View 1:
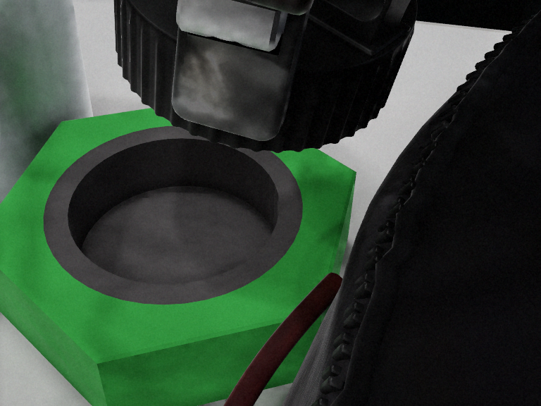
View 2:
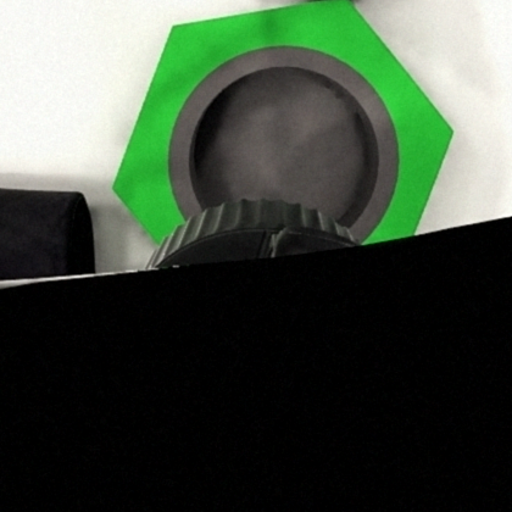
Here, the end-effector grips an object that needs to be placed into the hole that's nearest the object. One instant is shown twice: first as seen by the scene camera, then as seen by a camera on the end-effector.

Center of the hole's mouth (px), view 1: (174, 203)

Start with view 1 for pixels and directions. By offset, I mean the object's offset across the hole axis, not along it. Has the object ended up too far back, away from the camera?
No

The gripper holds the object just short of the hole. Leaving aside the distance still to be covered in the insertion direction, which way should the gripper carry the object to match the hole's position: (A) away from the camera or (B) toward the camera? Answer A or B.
A
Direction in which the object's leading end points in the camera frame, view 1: [-0.16, 0.66, 0.74]
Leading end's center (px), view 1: (256, 56)
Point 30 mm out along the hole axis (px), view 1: (168, 132)
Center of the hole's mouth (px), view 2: (284, 162)
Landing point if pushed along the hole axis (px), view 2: (258, 251)
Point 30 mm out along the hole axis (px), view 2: (288, 173)
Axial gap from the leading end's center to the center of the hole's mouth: 71.6 mm

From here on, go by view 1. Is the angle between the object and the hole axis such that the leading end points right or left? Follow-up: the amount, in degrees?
Left, 8°

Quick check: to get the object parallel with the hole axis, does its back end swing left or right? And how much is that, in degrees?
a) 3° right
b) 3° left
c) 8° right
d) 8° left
d

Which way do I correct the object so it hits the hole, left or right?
left

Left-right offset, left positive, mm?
-25.1 mm

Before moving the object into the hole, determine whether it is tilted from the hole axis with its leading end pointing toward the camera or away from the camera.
Away
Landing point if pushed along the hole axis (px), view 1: (255, 253)
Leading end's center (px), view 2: (260, 313)
